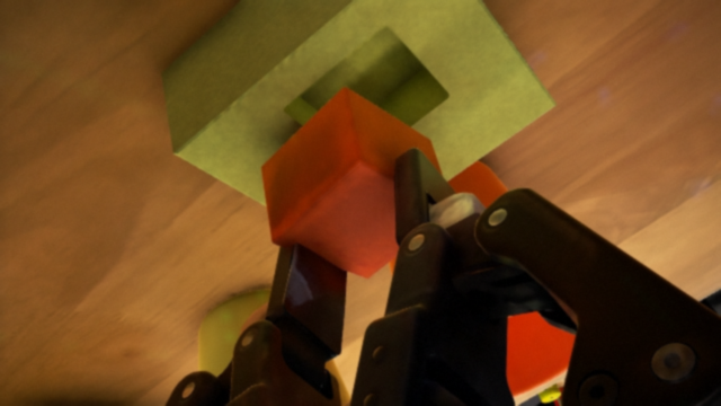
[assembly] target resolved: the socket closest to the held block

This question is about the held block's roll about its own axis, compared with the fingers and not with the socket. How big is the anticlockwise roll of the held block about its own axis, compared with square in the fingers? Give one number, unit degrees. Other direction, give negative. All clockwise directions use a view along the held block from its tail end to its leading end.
10

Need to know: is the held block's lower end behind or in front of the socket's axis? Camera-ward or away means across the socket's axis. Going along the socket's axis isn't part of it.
Behind

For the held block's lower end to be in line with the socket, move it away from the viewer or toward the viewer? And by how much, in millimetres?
5.6 mm toward

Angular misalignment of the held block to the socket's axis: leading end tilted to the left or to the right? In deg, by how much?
6° right

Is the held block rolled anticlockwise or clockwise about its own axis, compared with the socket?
Anticlockwise

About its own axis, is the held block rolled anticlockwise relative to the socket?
Yes

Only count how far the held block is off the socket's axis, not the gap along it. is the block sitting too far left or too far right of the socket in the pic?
too far left

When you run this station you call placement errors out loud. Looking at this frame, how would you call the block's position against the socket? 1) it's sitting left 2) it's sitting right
1
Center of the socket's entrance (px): [370, 102]
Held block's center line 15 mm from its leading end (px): [355, 191]
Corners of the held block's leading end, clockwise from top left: [258, 166], [343, 84], [434, 138], [349, 207]
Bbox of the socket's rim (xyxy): [280, 23, 453, 167]
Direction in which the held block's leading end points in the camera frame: [-0.18, -0.77, 0.62]
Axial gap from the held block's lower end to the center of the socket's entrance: 9.6 mm
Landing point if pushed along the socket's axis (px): [338, 130]
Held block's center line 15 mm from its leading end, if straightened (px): [361, 189]
